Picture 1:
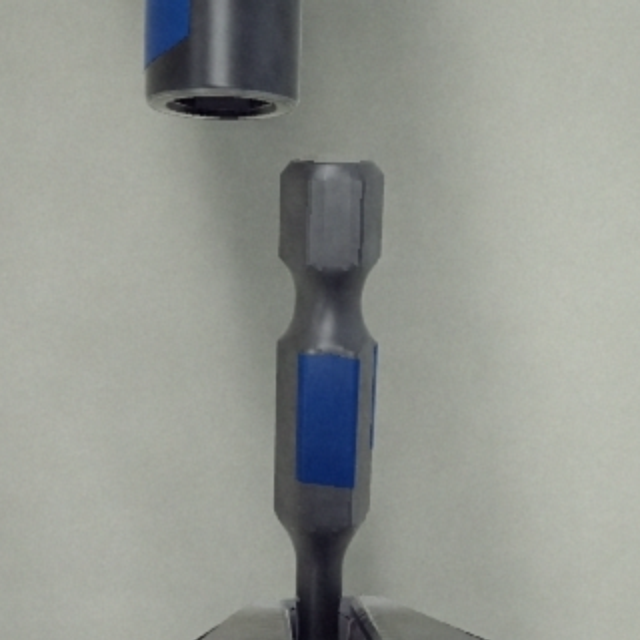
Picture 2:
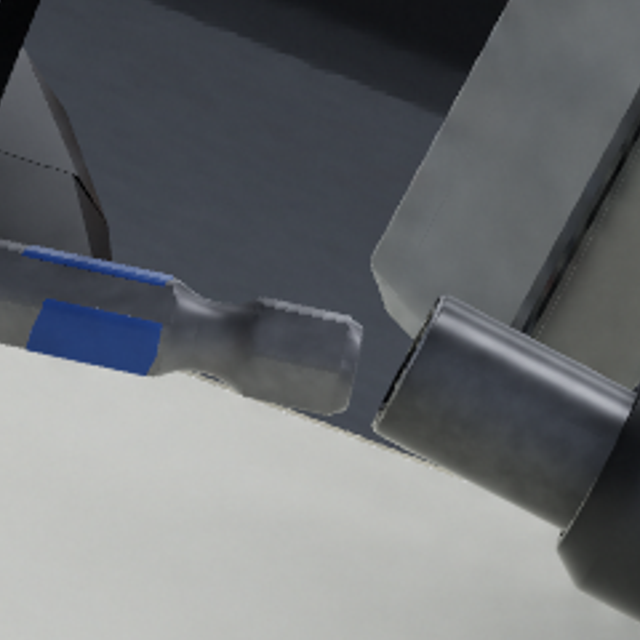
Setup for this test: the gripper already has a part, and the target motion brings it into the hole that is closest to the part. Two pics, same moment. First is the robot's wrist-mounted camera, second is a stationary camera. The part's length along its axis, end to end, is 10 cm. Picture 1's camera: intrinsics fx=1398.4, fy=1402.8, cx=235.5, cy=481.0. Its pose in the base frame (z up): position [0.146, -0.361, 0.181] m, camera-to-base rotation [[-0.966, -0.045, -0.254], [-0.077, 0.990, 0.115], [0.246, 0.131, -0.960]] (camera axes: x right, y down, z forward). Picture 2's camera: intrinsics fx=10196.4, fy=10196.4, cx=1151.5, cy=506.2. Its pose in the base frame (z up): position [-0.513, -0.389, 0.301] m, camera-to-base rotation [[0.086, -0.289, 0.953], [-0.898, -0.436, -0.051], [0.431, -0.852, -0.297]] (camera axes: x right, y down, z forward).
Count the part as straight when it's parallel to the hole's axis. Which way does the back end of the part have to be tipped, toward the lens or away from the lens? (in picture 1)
Toward the lens

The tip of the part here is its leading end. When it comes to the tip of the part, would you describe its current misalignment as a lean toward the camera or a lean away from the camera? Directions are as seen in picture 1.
Toward

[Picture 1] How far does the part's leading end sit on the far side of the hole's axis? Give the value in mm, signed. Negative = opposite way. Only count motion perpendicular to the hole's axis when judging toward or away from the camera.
1.6
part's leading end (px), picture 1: (332, 157)
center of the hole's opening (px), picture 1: (221, 107)
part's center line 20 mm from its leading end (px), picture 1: (323, 439)
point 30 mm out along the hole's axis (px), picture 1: (211, 556)
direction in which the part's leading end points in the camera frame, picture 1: [0.01, -0.94, -0.34]
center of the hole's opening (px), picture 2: (406, 361)
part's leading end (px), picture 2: (355, 369)
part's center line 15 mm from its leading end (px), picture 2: (129, 319)
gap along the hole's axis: 2.9 mm
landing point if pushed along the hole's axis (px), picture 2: (395, 390)
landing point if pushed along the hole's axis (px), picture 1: (334, 113)

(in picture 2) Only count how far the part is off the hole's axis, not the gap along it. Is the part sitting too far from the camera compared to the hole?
No

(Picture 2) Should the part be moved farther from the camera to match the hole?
Yes

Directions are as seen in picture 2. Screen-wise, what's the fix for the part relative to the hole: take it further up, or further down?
Take it further up on the screen.

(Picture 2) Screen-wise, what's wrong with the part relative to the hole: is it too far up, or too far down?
It's too far down on the screen.
